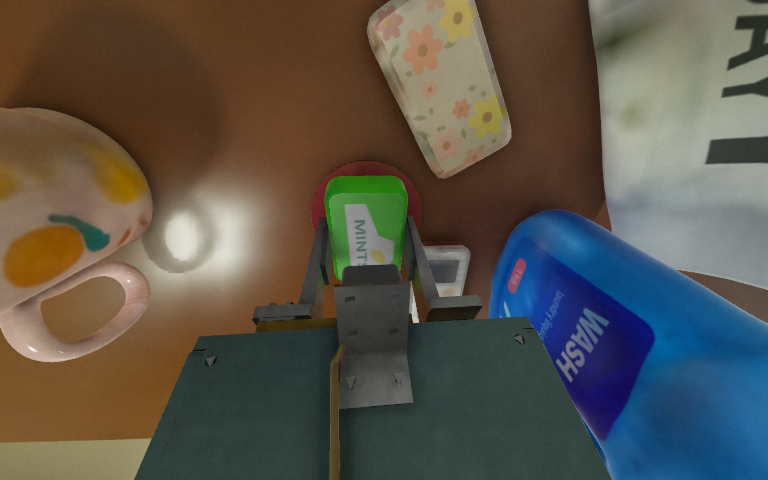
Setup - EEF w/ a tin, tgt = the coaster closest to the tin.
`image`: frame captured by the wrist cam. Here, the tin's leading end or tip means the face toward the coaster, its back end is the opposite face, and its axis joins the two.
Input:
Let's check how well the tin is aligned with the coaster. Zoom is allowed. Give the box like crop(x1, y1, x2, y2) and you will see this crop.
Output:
crop(270, 60, 500, 290)
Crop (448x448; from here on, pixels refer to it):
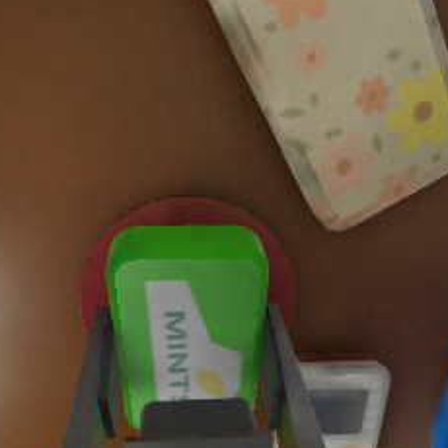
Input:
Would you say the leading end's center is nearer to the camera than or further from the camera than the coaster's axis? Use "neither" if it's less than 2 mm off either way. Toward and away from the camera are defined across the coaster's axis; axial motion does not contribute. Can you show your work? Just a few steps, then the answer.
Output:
Leading end at [188, 323], coaster at [189, 307]
Gap along the axis ≈ 17.8 mm
Pushed straight on, it lands at [186, 307]
Its miss has a component of 0.6 px nearer to the camera
Scale that way ≈ 2.18 px/mm
Offset = 0.6 / 2.18 = 0.3 mm
Answer: neither
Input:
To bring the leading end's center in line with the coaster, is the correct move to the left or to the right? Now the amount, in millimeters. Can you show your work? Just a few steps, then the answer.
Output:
Leading end at [188, 323], coaster at [189, 307]
Gap along the axis ≈ 17.8 mm
Pushed straight on, it lands at [186, 307]
Its miss has a component of 3.0 px to the left
Scale that way ≈ 2.34 px/mm
Offset = 3.0 / 2.34 = 1.3 mm
Answer: Right, 1.3 mm
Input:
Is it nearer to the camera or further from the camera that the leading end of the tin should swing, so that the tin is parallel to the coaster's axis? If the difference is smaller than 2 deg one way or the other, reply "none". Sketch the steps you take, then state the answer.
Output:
If it were straight, the tin would be seen about 24° from end-on
It's seen about 36° from end-on
Its back end leans 36 - 24 = 12° further from the camera, so its leading end points nearer to the camera
Answer: Further
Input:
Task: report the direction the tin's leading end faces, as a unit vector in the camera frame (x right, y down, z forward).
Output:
[-0.09, -0.64, 0.77]
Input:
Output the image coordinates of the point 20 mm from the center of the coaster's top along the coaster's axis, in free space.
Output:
[191, 326]
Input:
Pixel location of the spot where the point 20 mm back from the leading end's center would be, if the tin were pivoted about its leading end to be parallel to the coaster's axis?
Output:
[190, 346]
